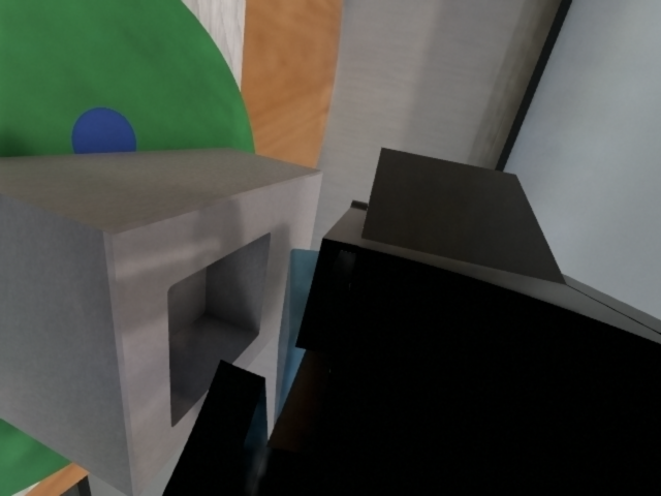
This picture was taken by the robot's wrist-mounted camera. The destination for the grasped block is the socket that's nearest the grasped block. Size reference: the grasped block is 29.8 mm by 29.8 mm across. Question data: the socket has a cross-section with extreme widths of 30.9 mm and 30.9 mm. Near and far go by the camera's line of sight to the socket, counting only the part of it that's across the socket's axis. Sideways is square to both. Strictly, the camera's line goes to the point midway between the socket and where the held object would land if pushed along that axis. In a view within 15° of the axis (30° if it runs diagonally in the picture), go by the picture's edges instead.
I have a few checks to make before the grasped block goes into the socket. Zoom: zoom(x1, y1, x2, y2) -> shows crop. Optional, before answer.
zoom(90, 166, 420, 496)
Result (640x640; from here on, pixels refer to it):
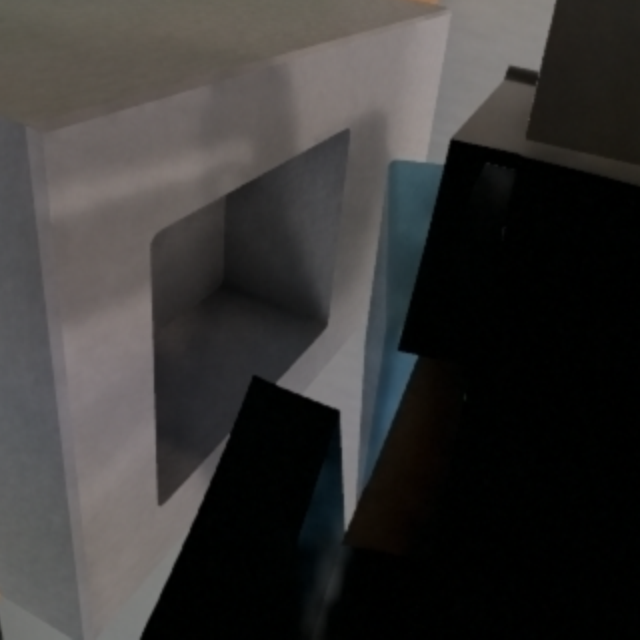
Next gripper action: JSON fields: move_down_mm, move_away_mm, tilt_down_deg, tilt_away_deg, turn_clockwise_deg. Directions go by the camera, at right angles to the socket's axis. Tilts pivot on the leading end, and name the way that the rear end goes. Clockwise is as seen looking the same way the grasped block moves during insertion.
{"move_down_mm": 0.2, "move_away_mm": -4.1, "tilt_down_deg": 18, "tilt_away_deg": -19, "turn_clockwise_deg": 3}
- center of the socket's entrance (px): x=266, y=295
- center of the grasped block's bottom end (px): x=372, y=336
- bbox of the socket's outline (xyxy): [149, 125, 351, 511]
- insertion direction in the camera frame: [-0.93, -0.29, 0.23]
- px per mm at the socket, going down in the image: 9.8
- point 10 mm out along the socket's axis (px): x=347, y=327
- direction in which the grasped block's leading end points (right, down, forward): [-0.98, -0.11, -0.18]
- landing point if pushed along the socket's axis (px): x=281, y=299
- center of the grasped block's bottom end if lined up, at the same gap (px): x=361, y=333
